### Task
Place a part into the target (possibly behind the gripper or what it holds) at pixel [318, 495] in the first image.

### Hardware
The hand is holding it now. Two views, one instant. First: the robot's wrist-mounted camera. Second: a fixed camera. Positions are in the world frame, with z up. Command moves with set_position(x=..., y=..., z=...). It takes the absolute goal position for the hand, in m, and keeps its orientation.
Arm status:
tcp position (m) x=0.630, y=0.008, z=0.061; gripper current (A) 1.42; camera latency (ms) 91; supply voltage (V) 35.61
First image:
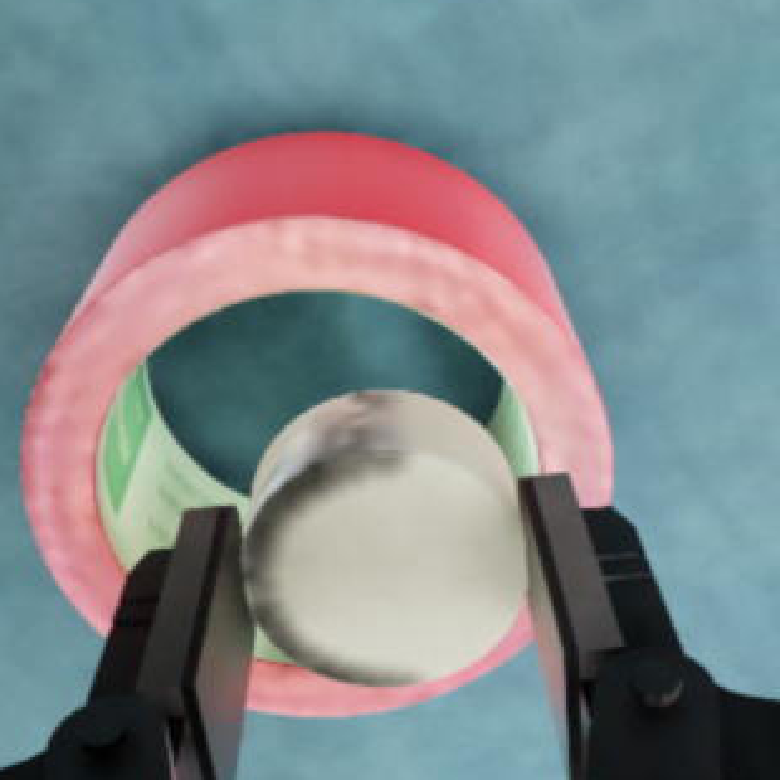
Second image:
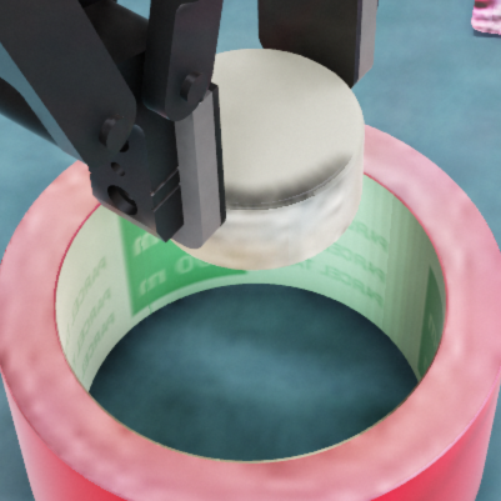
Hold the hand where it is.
set_position(x=0.630, y=0.008, z=0.061)
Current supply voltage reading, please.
35.61 V
